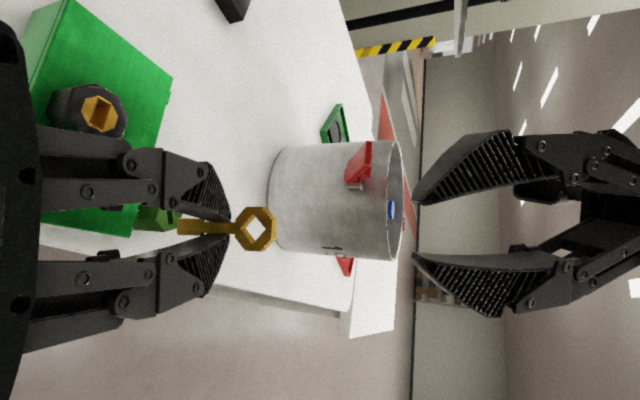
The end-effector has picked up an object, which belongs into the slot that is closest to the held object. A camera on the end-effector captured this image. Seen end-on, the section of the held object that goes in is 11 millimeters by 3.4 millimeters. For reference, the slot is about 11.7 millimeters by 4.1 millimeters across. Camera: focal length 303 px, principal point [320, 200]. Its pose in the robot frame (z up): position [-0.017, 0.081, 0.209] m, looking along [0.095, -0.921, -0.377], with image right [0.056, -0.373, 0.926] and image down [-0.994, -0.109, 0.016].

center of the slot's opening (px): [170, 216]
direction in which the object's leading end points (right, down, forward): [-0.92, 0.01, 0.38]
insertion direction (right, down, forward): [-0.93, -0.02, 0.38]
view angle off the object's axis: 42 deg
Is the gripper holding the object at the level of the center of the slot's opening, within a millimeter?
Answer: no
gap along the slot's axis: 11 mm
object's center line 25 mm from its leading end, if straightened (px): [206, 228]
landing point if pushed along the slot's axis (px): [165, 225]
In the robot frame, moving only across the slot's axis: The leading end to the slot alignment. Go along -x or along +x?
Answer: +x
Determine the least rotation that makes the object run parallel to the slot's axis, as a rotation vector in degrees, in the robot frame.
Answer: [1, -2, 0]
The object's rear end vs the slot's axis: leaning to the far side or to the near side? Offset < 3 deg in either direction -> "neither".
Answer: neither
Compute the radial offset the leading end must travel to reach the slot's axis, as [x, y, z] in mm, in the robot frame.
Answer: [6.7, -2.8, 0.0]
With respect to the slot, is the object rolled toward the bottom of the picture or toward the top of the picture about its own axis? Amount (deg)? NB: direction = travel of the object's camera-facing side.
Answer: 13 deg up
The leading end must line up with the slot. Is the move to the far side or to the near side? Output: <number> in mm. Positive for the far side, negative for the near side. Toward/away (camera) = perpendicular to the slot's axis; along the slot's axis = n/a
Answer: 3
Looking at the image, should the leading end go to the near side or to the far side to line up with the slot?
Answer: far side
